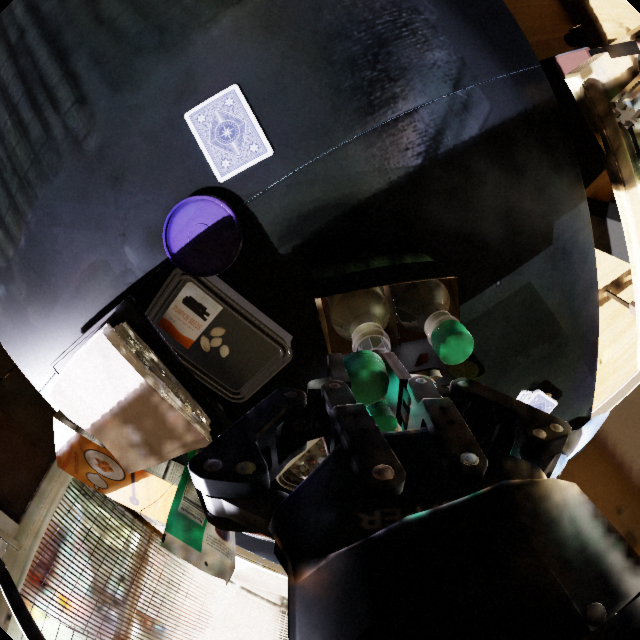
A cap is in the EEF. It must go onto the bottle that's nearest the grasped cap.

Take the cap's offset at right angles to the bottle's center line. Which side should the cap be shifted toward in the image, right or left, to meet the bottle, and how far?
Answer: Right, 9.9 mm
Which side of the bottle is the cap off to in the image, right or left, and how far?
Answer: Left, 9.9 mm
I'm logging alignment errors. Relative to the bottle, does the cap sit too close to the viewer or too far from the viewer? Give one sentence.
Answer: It sits too close to the viewer.
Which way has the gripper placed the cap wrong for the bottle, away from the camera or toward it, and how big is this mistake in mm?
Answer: Toward the camera, 8.6 mm.
